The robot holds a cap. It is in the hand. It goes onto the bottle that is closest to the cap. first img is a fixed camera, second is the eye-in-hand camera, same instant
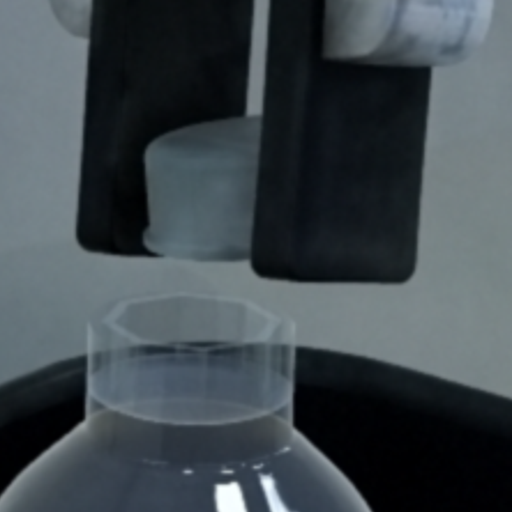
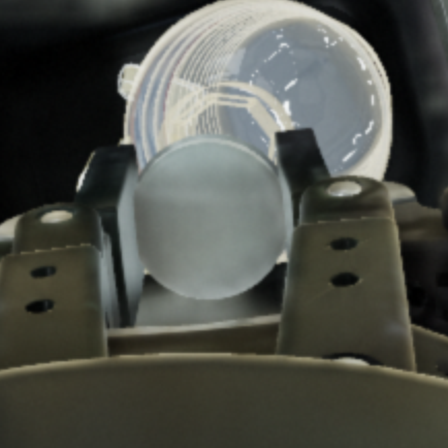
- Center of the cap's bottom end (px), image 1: x=262, y=233
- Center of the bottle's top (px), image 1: x=192, y=321
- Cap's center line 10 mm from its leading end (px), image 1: x=254, y=153
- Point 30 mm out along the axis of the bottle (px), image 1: x=200, y=85
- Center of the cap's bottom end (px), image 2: x=210, y=214
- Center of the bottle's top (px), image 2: x=221, y=152
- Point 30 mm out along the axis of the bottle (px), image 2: x=188, y=171
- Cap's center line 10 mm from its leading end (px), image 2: x=208, y=221
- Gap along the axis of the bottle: 9.7 mm
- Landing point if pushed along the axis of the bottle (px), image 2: x=219, y=205
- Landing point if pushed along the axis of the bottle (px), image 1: x=260, y=307
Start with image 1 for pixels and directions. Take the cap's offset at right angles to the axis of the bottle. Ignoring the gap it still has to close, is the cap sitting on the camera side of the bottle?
No
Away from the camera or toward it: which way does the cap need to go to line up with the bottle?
toward
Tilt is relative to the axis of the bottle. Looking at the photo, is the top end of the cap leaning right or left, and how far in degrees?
Left, 8°
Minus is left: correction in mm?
-8.3 mm
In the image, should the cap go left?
Yes
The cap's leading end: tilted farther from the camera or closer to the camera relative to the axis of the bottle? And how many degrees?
5° closer
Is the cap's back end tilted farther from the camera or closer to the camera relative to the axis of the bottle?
Farther
